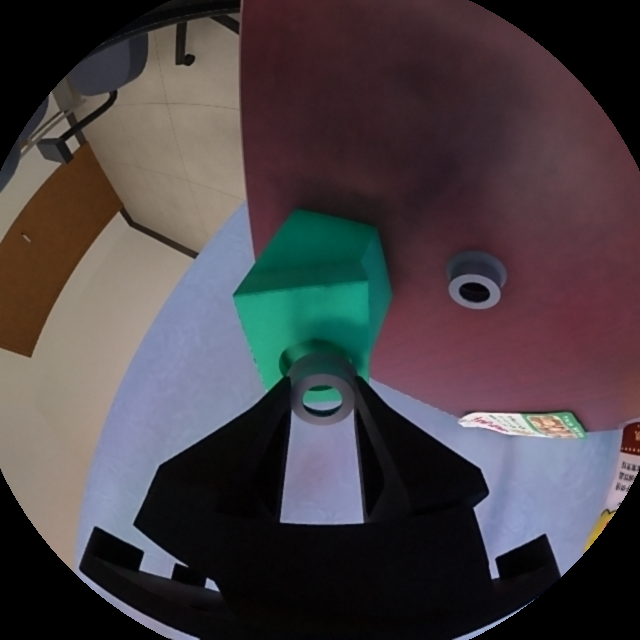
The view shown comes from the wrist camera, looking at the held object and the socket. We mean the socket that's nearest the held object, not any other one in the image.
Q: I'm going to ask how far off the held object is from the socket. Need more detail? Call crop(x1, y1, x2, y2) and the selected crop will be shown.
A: crop(240, 290, 400, 450)
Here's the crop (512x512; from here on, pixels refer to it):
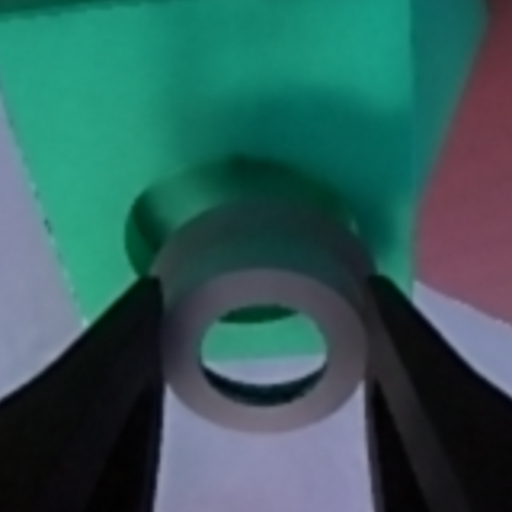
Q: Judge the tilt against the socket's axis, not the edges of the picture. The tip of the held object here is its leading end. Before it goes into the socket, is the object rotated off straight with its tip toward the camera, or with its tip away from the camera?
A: It's rotated with its tip away from the camera.
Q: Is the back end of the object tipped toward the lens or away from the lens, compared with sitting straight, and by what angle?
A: Toward the lens, 15.0°
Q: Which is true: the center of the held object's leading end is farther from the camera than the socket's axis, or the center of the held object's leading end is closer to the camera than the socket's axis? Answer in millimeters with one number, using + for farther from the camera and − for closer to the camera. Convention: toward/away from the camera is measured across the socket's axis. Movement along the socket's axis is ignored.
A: 5
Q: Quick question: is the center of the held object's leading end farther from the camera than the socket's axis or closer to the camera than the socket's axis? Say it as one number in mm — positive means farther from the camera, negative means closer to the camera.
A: 5
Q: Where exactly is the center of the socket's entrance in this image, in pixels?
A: (240, 248)
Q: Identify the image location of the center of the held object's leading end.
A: (264, 302)
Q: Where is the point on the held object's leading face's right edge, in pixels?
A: (380, 303)
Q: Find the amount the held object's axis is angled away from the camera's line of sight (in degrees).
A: 33.0
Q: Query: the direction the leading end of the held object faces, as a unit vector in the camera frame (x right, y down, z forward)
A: [0.02, -0.31, 0.95]
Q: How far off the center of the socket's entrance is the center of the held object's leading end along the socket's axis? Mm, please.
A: 8 mm
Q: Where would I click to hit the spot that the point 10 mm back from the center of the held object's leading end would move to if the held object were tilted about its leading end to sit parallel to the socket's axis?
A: (263, 349)
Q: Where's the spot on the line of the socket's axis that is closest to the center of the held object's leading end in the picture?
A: (239, 282)
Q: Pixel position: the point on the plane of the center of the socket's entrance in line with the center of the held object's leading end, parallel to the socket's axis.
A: (264, 268)
